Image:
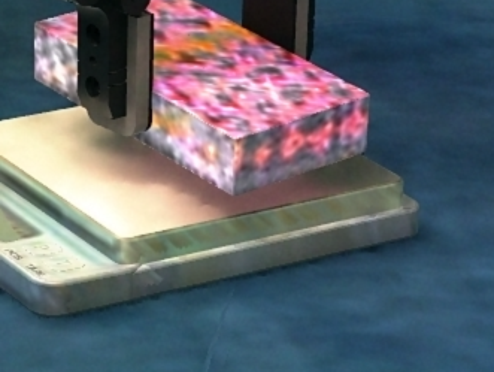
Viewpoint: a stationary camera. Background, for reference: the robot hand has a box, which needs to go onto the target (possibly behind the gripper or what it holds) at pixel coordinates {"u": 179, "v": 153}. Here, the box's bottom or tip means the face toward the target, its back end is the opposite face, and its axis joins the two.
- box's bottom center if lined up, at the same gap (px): [180, 112]
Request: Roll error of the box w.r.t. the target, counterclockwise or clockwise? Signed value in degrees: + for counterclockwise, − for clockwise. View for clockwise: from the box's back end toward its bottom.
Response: 12
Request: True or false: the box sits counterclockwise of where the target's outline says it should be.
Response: True.
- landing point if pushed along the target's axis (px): [194, 155]
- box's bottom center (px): [195, 114]
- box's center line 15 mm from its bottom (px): [200, 69]
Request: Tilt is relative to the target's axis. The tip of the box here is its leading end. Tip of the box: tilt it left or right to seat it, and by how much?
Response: Right by 5°
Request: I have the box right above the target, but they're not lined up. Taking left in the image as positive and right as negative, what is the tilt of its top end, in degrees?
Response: -5°
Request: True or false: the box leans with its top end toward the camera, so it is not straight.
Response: True
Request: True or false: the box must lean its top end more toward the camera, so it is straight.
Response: False
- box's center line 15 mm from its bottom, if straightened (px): [196, 68]
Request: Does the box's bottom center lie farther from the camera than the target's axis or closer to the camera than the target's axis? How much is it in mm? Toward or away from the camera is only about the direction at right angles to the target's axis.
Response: closer, 1.5 mm
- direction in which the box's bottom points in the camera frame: [-0.14, 0.90, 0.42]
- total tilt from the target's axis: 7 degrees
